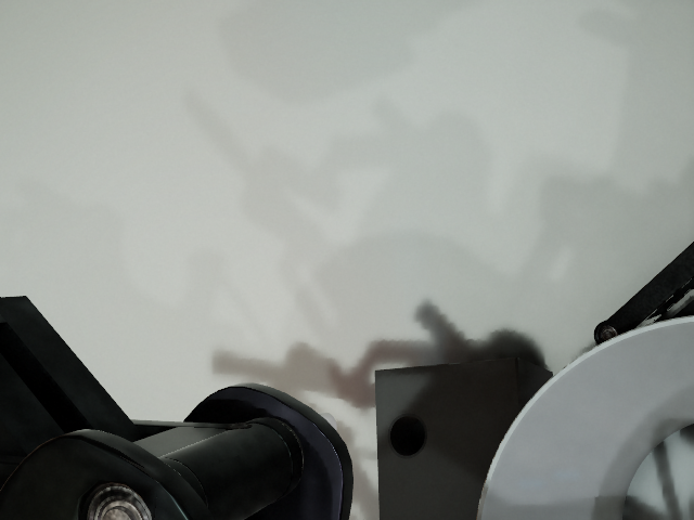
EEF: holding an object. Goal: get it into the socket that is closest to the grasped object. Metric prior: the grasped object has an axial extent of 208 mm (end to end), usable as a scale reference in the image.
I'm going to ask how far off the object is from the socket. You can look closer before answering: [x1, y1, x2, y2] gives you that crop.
[300, 350, 470, 520]
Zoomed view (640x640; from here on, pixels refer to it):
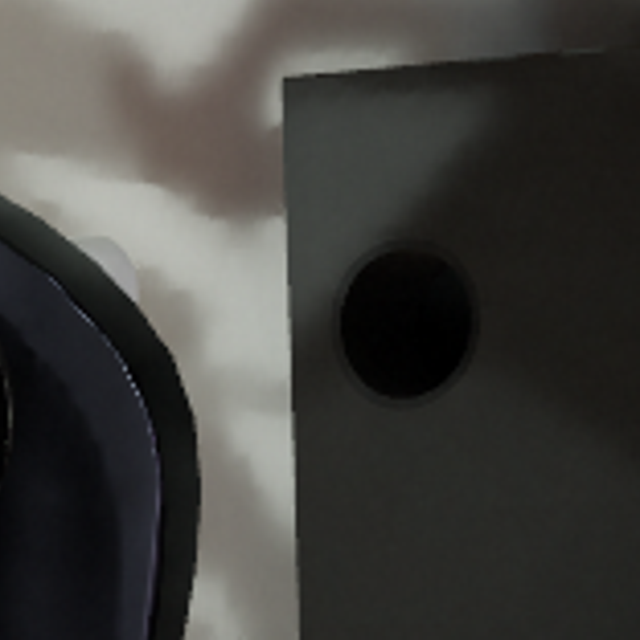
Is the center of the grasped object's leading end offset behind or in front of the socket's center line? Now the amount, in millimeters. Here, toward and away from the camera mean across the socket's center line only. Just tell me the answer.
10 mm behind
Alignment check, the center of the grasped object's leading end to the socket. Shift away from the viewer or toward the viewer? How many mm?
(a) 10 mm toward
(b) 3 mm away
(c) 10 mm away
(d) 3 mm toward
a
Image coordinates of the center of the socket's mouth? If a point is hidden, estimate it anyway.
[406, 323]
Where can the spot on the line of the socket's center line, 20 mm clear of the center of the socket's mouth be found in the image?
[285, 313]
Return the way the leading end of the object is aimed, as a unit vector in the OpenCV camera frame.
[0.59, 0.09, 0.80]
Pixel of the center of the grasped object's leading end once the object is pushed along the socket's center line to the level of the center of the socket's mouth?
[287, 311]
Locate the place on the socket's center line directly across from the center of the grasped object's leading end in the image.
[222, 307]
